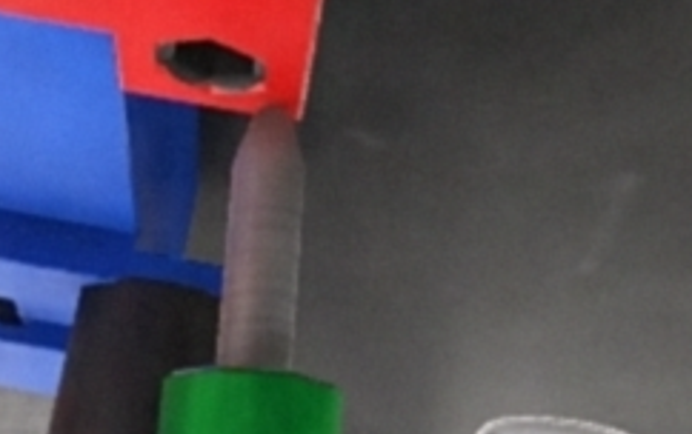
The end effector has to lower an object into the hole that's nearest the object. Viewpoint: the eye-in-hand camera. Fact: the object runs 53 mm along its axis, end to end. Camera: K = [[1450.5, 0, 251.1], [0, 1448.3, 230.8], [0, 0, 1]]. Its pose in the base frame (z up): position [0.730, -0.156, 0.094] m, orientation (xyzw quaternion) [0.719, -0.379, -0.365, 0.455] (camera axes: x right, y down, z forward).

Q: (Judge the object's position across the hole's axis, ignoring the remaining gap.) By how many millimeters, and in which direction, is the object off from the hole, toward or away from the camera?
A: 4.7 mm away from the camera
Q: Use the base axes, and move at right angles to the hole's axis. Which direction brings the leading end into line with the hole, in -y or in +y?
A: +y
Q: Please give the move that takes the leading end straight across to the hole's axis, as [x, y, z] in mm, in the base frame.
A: [2.1, 7.2, 0.0]
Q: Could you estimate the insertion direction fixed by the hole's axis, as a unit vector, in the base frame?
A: [0.00, 0.00, -1.00]
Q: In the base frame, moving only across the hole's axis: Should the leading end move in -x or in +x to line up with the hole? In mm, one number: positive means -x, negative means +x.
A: -2.1
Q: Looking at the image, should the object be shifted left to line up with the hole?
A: Yes
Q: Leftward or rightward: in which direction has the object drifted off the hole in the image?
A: Rightward
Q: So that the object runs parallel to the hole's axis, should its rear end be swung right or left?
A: left
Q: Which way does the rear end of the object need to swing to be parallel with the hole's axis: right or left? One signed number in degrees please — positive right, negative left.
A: -6
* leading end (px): (273, 110)
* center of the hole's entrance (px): (209, 67)
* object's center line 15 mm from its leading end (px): (260, 277)
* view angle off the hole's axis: 65°
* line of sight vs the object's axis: 66°
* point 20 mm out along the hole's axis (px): (161, 297)
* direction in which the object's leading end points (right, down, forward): [0.08, -0.94, 0.32]
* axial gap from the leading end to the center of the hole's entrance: 0.6 mm
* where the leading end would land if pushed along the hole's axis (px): (274, 104)
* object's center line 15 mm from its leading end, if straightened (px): (241, 275)
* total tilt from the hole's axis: 6°
